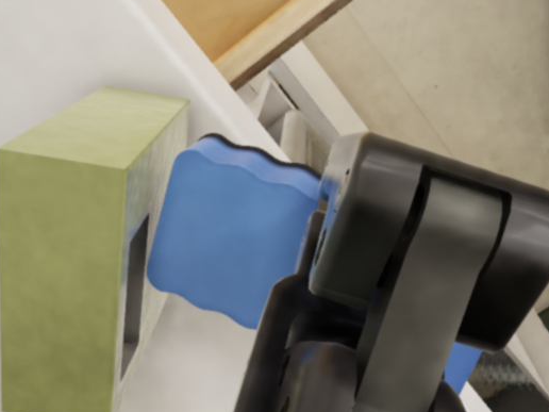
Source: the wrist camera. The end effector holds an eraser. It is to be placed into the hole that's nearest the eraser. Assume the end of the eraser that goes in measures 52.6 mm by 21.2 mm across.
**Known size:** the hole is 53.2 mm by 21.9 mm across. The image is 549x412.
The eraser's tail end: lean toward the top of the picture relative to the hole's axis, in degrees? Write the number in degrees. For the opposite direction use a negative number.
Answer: -12
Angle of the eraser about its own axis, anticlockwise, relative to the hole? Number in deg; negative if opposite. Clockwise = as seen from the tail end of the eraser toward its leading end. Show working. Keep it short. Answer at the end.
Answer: Across its leading end, its midline runs from [155, 263] to [187, 142]
Matched to the hole, that would run from [156, 263] to [187, 142]
So it's rolled about 1° clockwise
Answer: -1
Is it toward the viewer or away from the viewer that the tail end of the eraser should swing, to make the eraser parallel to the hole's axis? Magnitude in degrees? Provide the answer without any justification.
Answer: Away, 5°
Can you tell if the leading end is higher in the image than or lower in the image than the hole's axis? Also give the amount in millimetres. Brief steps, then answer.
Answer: Leading end at [170, 205], hole at [134, 297]
Gap along the axis ≈ 6.3 mm
Pushed straight in, it lands at [152, 202]
Its miss has a component of 97.2 px toward the top of the picture
Scale that way ≈ 3.06 px/mm
Offset = 97.2 / 3.06 = 31.8 mm
Answer: Higher, 31.8 mm
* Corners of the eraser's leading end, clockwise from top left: [174, 150], [198, 135], [167, 251], [142, 277]
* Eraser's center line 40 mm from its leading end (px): [282, 249]
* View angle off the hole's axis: 78°
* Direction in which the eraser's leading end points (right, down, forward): [-0.93, -0.35, 0.14]
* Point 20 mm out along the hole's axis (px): [194, 307]
